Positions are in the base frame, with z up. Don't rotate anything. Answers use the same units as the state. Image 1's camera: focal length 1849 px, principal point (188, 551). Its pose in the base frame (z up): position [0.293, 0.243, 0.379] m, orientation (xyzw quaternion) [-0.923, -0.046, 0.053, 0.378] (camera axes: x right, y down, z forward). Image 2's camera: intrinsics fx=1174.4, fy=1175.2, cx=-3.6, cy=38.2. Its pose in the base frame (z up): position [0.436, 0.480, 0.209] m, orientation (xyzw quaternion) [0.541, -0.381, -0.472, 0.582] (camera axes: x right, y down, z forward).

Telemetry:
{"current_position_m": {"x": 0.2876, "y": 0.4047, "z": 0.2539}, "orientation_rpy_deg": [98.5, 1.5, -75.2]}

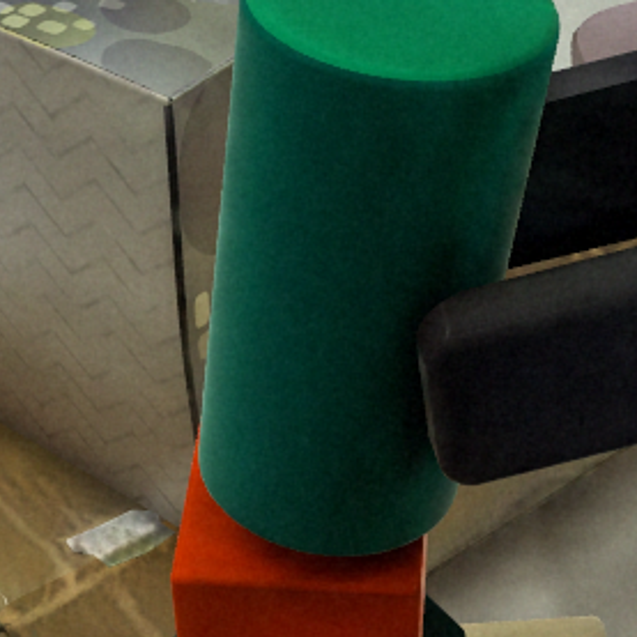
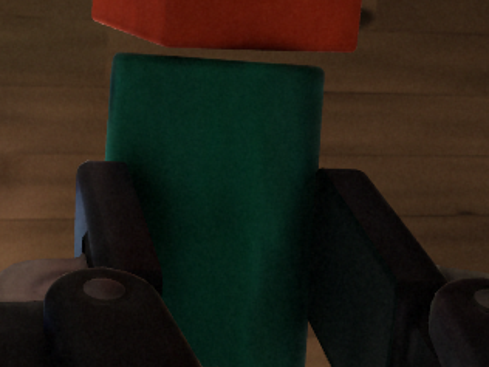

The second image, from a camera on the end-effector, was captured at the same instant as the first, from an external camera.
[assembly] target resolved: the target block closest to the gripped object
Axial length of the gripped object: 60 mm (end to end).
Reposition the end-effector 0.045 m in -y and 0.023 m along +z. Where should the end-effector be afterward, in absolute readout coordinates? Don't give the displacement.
{"x": 0.2876, "y": 0.3597, "z": 0.2769}

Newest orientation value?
[98.5, 1.5, -75.2]
